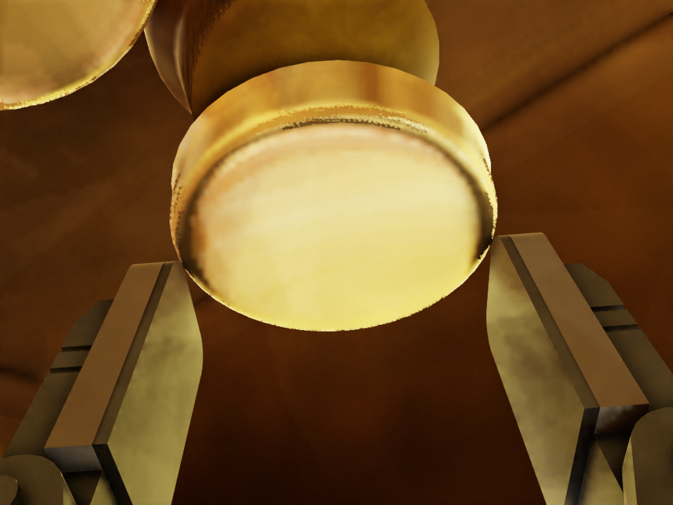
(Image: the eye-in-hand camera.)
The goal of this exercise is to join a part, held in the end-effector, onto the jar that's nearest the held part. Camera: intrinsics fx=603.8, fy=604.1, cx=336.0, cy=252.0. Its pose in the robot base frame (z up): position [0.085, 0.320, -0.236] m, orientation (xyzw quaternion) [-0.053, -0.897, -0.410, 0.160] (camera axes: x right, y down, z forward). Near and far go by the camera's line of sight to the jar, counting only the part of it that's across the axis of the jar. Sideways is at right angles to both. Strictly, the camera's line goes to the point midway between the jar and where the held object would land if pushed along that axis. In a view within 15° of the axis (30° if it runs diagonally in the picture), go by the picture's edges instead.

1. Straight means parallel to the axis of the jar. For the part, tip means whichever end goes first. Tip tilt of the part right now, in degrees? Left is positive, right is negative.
-15°

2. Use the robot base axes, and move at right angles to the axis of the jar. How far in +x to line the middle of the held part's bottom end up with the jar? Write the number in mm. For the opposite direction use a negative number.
-2.8

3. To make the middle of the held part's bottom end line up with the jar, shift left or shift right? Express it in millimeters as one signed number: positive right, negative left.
6.5

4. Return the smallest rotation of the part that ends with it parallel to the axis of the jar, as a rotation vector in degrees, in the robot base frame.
[0, -17, 0]

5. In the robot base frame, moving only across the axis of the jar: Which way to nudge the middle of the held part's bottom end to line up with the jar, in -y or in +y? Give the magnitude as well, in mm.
-y, 10.1 mm

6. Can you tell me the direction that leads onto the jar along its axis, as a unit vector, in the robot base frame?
[0.00, 0.00, -1.00]

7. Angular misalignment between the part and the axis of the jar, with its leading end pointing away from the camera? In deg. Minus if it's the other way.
6

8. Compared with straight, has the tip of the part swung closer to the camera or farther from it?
farther

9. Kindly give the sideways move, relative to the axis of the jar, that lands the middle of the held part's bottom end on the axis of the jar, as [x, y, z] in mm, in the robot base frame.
[-2.8, -10.1, 0.0]

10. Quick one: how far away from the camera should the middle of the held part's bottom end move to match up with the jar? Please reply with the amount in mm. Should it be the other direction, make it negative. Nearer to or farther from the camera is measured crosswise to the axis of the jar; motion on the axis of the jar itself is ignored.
-8.2
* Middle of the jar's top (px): (321, 91)
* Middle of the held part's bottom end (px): (332, 196)
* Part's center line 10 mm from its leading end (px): (335, 242)
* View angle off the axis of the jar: 38°
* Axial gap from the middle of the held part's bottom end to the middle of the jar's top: 14.7 mm
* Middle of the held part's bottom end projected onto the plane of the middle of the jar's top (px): (305, 142)
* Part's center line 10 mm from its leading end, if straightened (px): (353, 240)
